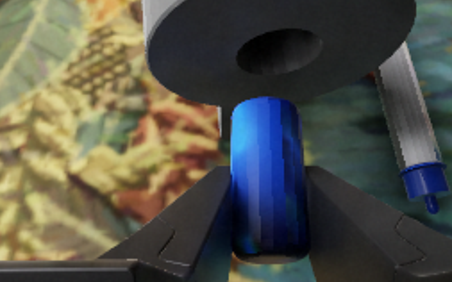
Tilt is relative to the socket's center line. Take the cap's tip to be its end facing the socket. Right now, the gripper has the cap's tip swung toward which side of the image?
Right
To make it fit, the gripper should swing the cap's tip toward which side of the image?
Left
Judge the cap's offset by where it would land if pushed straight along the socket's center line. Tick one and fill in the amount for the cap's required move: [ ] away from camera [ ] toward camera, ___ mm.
Toward camera, 5.6 mm
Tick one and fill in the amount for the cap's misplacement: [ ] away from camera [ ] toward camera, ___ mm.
Away from camera, 5.6 mm
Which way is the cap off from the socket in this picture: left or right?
left
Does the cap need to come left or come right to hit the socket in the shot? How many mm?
Right, 5.7 mm
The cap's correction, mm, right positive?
5.7 mm
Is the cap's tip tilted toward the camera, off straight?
No.
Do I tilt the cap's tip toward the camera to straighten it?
Yes.
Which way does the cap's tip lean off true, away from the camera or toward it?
Away
